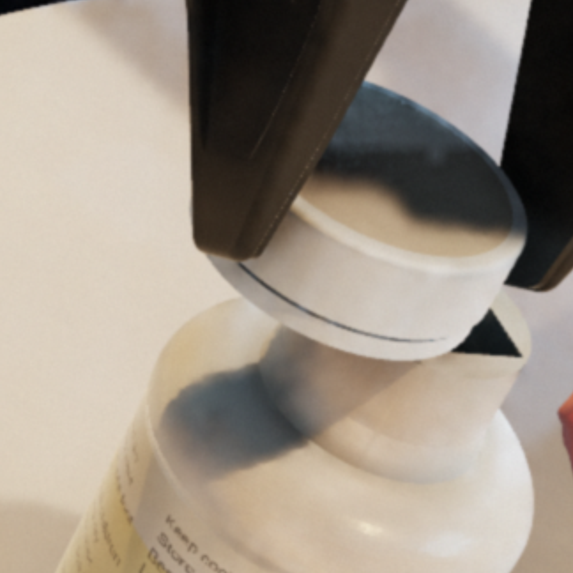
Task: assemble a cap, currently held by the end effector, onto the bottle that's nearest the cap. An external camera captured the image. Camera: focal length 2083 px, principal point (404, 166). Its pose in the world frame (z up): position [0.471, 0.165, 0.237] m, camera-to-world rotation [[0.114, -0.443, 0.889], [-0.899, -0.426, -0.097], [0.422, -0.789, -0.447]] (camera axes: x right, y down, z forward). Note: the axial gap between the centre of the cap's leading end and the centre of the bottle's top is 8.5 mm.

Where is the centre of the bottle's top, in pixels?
(426, 299)
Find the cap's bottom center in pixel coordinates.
(334, 255)
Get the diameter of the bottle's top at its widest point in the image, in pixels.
234
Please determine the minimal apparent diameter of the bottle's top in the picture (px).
115
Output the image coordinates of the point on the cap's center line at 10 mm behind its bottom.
(367, 191)
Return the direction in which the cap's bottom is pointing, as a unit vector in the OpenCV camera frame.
[-0.41, 0.78, 0.47]
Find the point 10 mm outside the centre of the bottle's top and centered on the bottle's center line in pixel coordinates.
(459, 241)
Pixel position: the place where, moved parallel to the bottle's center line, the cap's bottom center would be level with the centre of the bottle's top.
(306, 307)
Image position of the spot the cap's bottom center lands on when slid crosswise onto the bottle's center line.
(454, 250)
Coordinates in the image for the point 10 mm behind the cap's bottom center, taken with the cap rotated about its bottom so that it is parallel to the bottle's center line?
(368, 191)
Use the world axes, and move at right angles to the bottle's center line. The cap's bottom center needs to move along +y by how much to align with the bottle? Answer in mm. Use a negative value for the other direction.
-14.9
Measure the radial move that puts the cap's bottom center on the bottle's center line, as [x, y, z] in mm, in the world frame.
[14.4, -14.9, 0.0]
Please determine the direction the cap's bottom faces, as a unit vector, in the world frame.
[0.02, -0.01, -1.00]
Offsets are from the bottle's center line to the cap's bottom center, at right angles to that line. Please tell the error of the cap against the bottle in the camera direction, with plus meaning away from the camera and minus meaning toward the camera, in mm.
-16.2 mm
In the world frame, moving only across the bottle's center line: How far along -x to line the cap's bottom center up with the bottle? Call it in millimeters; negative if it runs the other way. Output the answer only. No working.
-14.4
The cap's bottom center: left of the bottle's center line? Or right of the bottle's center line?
left
